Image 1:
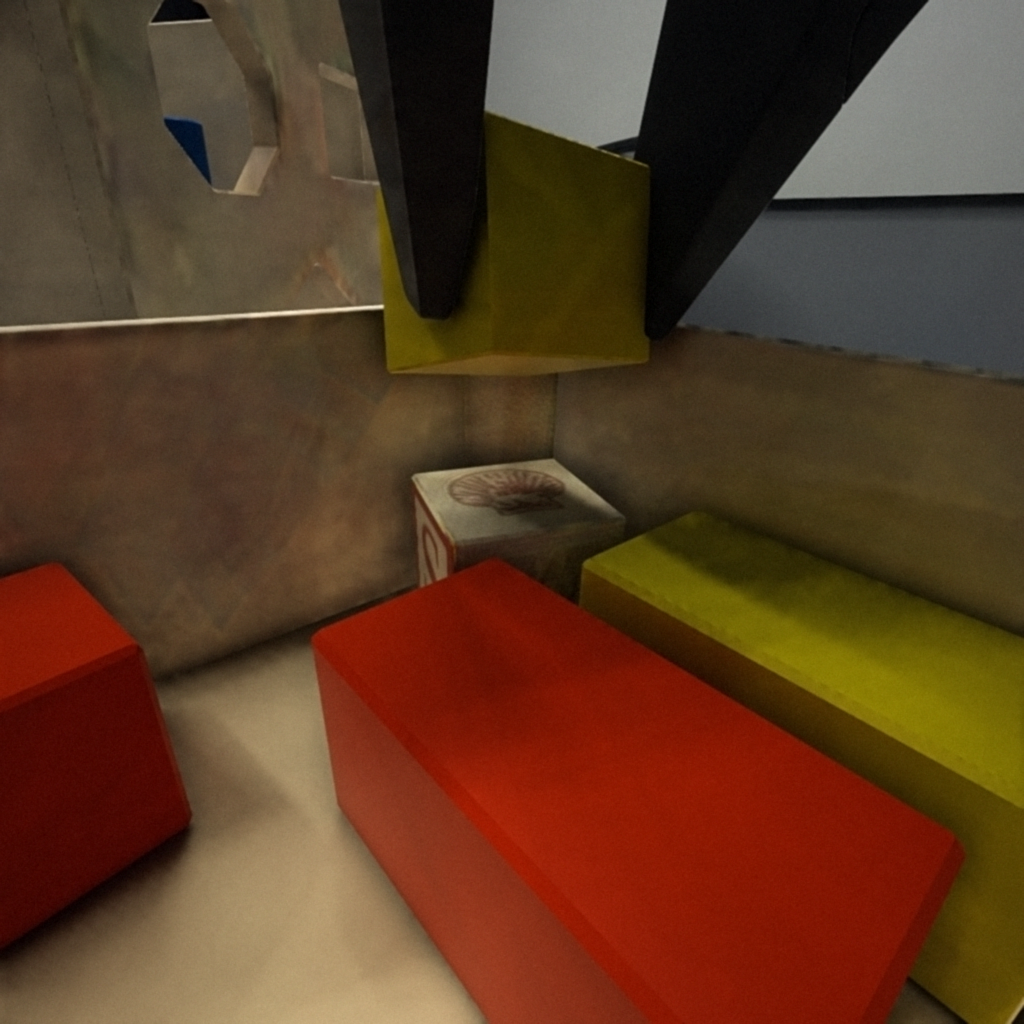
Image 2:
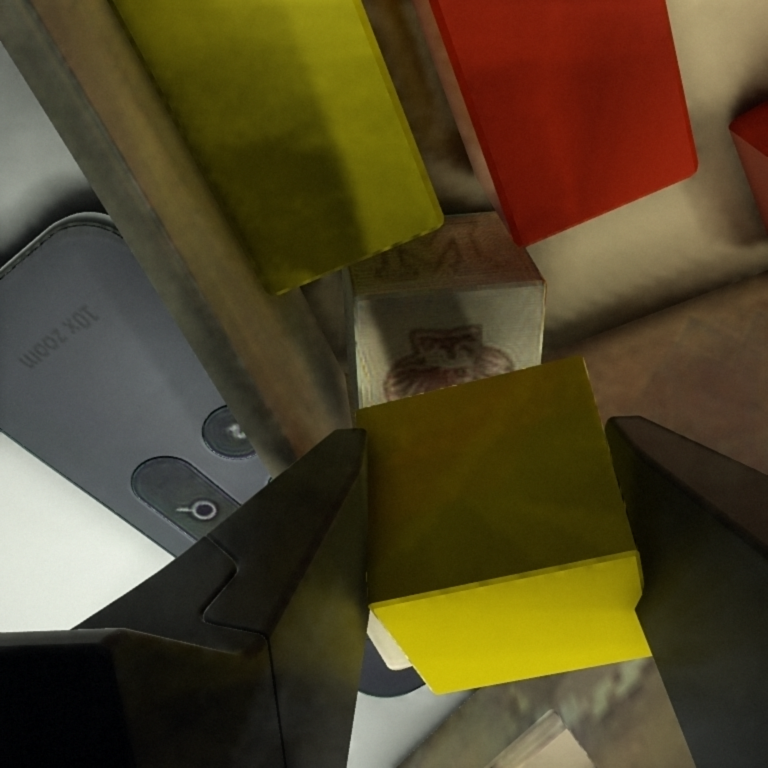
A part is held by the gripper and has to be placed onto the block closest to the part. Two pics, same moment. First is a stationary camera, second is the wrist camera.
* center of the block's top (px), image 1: [511, 493]
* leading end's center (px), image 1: [514, 367]
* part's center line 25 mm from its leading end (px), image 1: [509, 193]
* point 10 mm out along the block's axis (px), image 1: [512, 438]
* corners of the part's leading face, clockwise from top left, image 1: [385, 372], [492, 354], [650, 361], [528, 376]
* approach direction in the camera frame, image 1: [-0.02, 0.90, 0.43]
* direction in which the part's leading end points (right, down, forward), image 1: [0.03, 0.99, 0.16]
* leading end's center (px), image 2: [488, 443]
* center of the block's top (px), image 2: [450, 371]
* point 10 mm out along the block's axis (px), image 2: [462, 407]
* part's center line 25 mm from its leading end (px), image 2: [520, 616]
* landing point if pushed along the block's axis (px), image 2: [457, 356]
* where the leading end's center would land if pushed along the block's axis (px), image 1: [511, 500]
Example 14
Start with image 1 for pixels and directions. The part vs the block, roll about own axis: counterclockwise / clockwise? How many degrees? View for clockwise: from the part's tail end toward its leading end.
counterclockwise, 16.6°
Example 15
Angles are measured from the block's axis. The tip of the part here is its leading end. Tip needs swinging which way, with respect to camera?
Away from the camera.
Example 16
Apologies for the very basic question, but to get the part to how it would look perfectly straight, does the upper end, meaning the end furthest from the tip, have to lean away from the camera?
No
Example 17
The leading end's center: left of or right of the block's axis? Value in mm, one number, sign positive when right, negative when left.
-0.1
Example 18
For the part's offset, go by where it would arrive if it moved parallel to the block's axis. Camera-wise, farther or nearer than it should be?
Nearer
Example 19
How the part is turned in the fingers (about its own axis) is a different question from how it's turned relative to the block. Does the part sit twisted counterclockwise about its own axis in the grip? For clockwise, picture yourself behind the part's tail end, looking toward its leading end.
yes
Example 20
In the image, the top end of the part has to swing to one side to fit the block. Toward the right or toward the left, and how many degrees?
Toward the right, 3.1°
